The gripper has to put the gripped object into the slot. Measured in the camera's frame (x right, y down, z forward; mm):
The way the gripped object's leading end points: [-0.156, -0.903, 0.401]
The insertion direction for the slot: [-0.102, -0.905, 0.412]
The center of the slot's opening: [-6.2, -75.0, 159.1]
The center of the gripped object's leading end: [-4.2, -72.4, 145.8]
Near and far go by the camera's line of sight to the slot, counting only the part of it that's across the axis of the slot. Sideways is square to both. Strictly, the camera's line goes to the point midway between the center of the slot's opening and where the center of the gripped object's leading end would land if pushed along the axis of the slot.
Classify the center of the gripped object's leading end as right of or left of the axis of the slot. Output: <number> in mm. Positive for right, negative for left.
2.0
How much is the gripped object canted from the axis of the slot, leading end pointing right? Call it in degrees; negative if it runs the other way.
-3
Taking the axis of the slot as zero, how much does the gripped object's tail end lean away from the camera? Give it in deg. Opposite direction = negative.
1
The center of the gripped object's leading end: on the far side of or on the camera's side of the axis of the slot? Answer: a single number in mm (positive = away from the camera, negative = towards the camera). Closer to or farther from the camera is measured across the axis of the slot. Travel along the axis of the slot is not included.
-10.9
